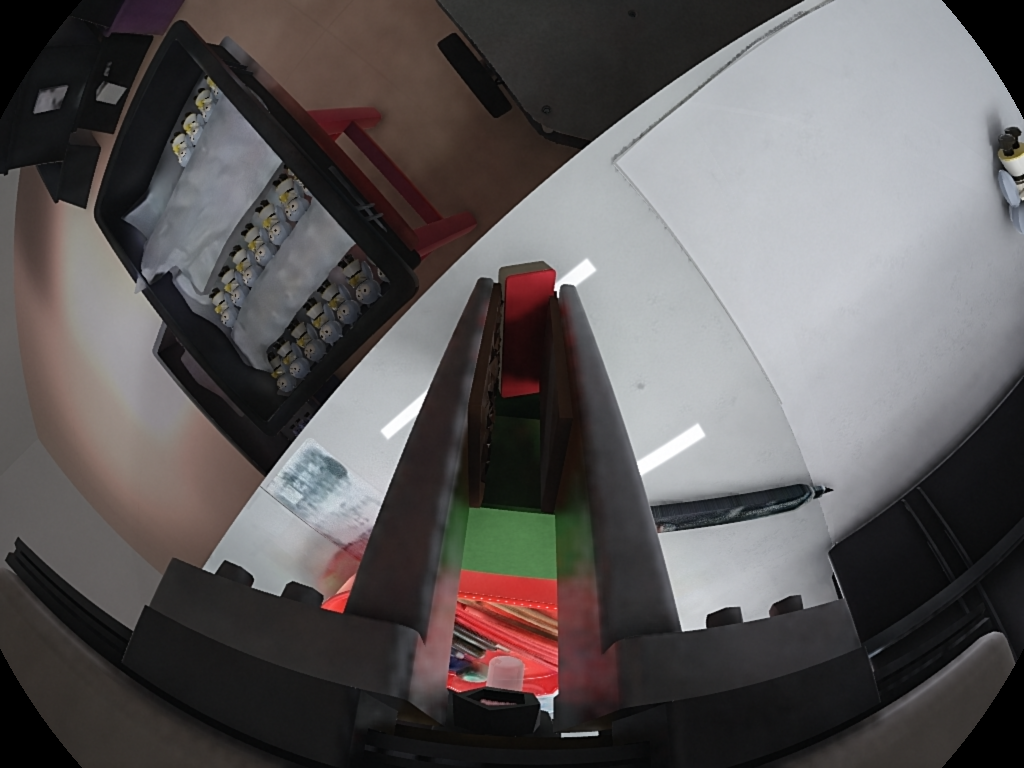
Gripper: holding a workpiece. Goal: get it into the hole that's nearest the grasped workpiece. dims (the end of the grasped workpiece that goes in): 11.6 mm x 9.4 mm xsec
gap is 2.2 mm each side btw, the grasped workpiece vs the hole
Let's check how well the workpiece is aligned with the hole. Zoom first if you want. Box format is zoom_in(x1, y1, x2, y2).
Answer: zoom_in(410, 220, 690, 500)
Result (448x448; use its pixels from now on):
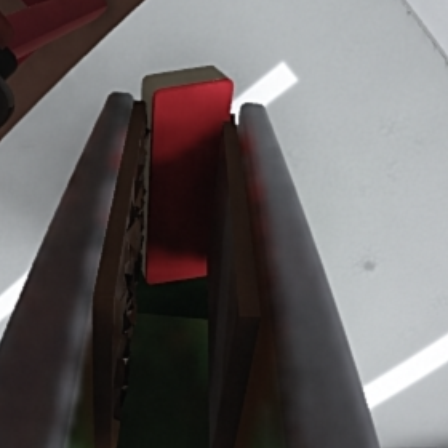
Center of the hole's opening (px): (171, 293)
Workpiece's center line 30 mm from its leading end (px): (182, 98)
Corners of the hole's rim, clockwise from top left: (131, 269), (217, 276), (215, 320), (120, 311)
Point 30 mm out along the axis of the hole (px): (181, 130)
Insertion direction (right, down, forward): [-0.05, 0.86, 0.51]
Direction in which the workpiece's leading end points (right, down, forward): [-0.05, 0.85, 0.52]
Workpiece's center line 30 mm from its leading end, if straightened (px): (182, 98)
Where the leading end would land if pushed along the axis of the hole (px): (170, 292)

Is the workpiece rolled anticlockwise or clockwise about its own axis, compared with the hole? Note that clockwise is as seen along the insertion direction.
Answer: Anticlockwise

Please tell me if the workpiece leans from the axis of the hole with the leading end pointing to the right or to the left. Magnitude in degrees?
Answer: 0 degrees

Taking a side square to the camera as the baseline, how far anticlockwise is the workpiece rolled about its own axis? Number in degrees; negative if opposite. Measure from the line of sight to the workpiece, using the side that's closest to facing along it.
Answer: 16

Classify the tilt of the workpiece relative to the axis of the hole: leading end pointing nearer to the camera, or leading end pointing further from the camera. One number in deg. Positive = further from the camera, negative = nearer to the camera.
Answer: 0

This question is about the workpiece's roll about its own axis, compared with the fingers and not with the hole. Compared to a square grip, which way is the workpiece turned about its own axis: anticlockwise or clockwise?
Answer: Anticlockwise
